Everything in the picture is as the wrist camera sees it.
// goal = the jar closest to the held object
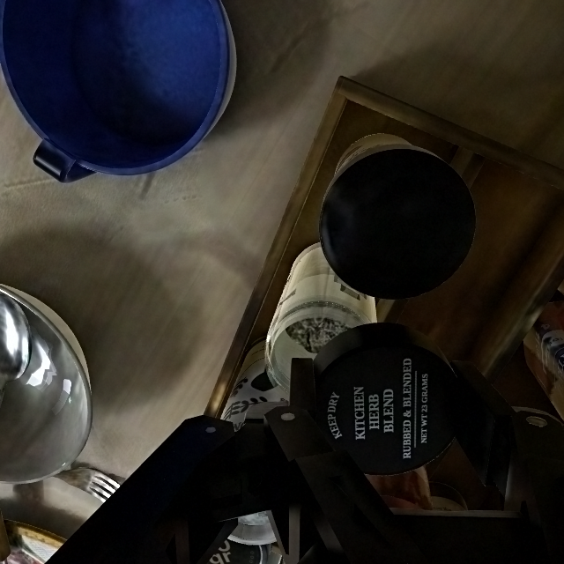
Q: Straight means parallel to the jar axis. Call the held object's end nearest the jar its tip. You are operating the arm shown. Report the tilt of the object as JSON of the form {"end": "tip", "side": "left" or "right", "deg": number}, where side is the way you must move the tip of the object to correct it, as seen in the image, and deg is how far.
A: {"end": "tip", "side": "right", "deg": 7}
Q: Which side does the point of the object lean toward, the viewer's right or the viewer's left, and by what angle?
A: The viewer's left, 7°
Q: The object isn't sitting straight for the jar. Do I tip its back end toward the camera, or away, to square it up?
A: Away
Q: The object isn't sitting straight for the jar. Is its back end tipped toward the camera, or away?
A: Toward
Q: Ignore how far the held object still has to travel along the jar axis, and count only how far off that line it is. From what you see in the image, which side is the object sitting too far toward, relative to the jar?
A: The right
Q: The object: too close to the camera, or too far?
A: Too close
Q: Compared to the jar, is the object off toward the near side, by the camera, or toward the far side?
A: Toward the near side, 5.5 mm.
